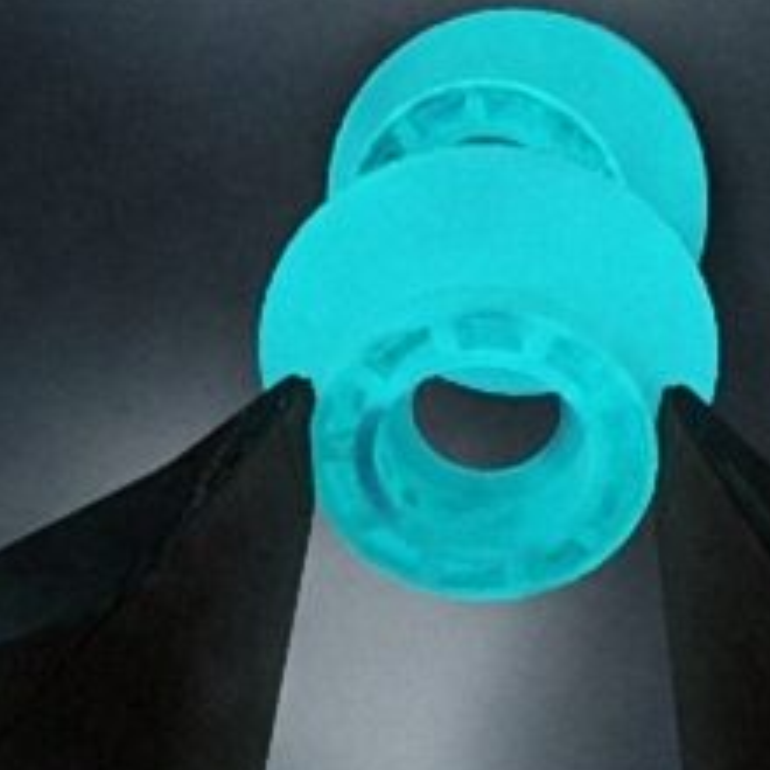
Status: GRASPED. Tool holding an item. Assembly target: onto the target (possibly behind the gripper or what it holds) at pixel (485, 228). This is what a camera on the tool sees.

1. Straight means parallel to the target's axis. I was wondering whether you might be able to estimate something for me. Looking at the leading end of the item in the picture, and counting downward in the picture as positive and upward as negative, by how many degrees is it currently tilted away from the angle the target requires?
-15°
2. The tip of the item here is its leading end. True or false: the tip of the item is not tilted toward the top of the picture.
False
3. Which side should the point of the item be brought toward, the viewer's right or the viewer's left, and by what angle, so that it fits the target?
The viewer's right, 8°
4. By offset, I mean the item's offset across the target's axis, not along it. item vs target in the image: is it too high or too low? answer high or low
low
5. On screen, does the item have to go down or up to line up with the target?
Up
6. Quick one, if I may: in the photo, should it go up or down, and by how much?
Up, 17.0 mm
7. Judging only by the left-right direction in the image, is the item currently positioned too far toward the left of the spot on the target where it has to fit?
No
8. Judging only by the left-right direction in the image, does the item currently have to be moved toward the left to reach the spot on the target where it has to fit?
Yes
